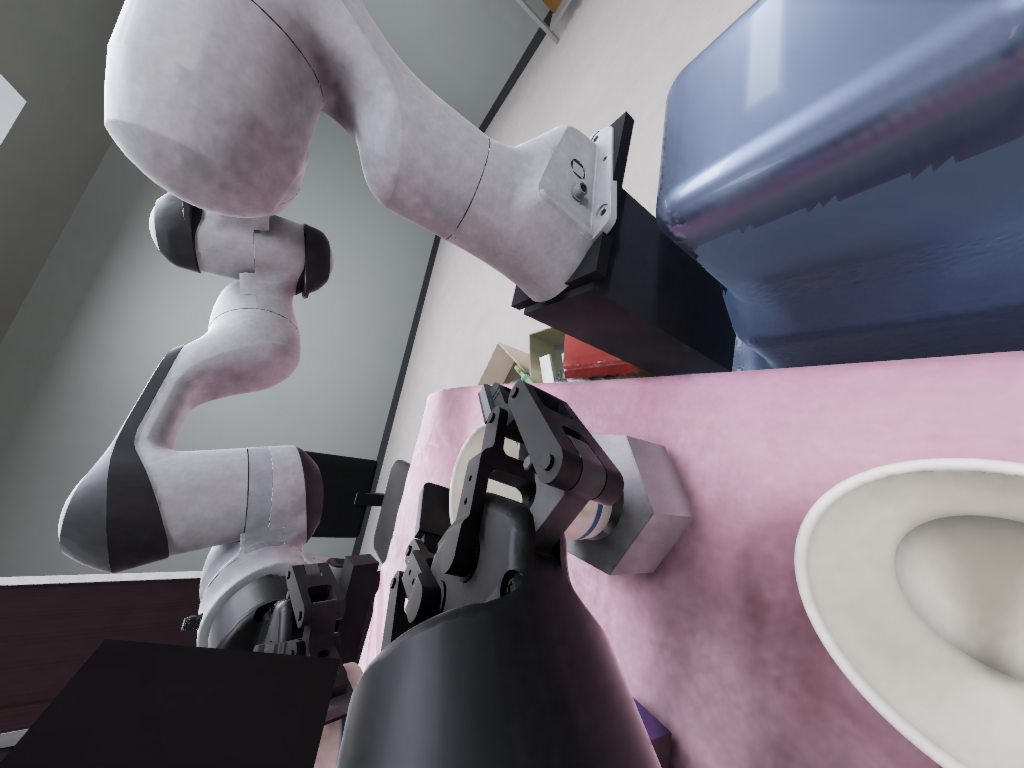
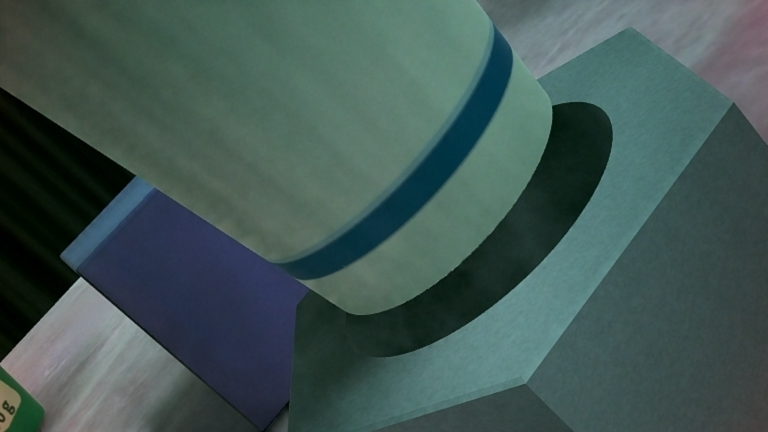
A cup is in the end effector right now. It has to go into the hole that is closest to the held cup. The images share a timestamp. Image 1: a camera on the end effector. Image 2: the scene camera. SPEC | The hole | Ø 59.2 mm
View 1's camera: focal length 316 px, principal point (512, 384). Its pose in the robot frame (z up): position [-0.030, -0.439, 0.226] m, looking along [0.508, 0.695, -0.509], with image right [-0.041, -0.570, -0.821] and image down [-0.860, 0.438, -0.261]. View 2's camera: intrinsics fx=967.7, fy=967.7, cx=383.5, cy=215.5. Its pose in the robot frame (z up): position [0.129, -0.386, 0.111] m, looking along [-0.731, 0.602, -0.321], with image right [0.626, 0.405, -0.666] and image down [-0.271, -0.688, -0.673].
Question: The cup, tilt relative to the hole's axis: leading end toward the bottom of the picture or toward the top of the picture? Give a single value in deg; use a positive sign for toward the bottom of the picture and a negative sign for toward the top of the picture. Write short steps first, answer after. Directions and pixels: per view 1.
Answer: Leading end at (581, 497)
50 mm back along its center line: (527, 490)
If it were straight, that would be at (523, 491)
The difference has a component of 1.4 px toward the top of the picture
At about 1.71 px/mm, that's 1.4 / 1.71 = 0.8 mm
Its rear end leans asin(0.8 / 50) = 1° that way, so its leading end points toward the bottom of the picture
Answer: 1
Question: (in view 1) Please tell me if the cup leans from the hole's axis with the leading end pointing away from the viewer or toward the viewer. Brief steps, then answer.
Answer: If it were straight, the cup would be seen about 44° from end-on
It's seen about 40° from end-on
Its rear end leans 44 - 40 = 4° toward the viewer, so its leading end points away from the viewer
Answer: Away
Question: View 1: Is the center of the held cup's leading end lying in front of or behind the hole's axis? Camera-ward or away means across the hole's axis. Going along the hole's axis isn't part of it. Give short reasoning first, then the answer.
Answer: View 1: leading end at (581, 497), hole at (588, 493)
View 2: leading end at (436, 195), hole at (470, 222)
Let g be the gap along the axis, d the offset away from view 1's camera, and s the offset downward in view 1
s ≈ 3.4 mm
In view 1 it looks 5.0 mm out along the axis: 0.68 g + 0.73 d - 0.01 s = 5.0
In view 2 it looks -0.9 mm across the axis (right is positive): 0.88 d - 0.47 s = -0.9
Solving: g = 6.6 mm, d = 0.8 mm
Answer: Behind
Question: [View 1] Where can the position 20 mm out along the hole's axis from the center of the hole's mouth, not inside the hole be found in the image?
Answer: (568, 491)
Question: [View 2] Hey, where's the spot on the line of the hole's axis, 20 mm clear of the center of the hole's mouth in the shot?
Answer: (393, 142)
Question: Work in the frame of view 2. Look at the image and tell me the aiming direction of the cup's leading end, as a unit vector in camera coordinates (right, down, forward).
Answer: [0.70, 0.62, 0.36]
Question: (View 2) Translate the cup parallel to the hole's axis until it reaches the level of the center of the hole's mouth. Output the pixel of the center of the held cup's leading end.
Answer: (461, 221)
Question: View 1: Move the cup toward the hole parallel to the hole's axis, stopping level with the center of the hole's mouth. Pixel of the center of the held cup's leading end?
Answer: (587, 498)
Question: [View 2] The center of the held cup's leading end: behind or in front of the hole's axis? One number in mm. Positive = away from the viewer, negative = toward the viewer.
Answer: 3.4
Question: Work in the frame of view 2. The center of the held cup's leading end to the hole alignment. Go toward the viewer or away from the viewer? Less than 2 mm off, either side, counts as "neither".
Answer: Toward
